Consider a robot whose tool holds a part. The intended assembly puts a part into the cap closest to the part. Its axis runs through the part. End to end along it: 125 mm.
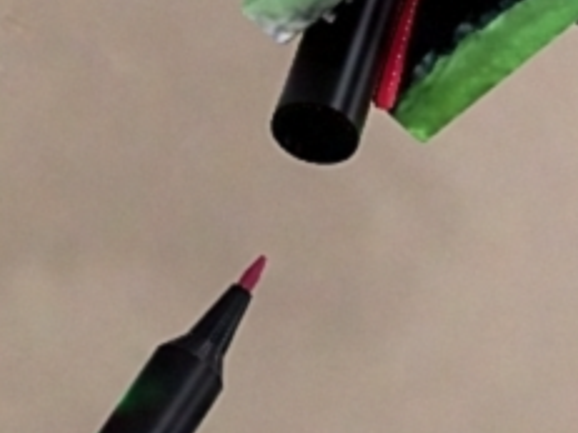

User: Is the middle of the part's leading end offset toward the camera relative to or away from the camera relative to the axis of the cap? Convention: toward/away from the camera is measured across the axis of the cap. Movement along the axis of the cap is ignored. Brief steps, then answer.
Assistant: Leading end at [264, 256], cap at [314, 133]
Gap along the axis ≈ 24.0 mm
Pushed straight in, it lands at [317, 100]
Its miss has a component of 32.3 px toward the camera
Scale that way ≈ 5.67 px/mm
Offset = 32.3 / 5.67 = 5.7 mm
Answer: toward
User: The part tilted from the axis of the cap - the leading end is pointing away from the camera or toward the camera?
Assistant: toward
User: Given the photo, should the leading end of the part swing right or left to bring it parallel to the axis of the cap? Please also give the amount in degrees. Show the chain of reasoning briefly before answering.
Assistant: Leading end at [264, 256]
20 mm back along its center line: [170, 397]
If it were straight, that would be at [216, 400]
The difference has a component of 45.2 px left
At about 9.41 px/mm, that's 45.2 / 9.41 = 4.8 mm
Its tail end leans asin(4.8 / 20) = 14° that way, so its leading end points right
Answer: 14 degrees left
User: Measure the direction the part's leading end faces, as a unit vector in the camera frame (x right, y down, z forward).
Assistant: [0.54, -0.78, 0.32]
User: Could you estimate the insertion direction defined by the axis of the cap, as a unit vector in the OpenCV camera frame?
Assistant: [0.31, -0.79, 0.53]
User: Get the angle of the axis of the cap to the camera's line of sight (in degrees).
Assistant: 49
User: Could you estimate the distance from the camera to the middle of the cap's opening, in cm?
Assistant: 25.1 cm
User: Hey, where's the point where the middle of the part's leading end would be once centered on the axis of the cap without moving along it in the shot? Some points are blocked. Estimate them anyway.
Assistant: [263, 288]
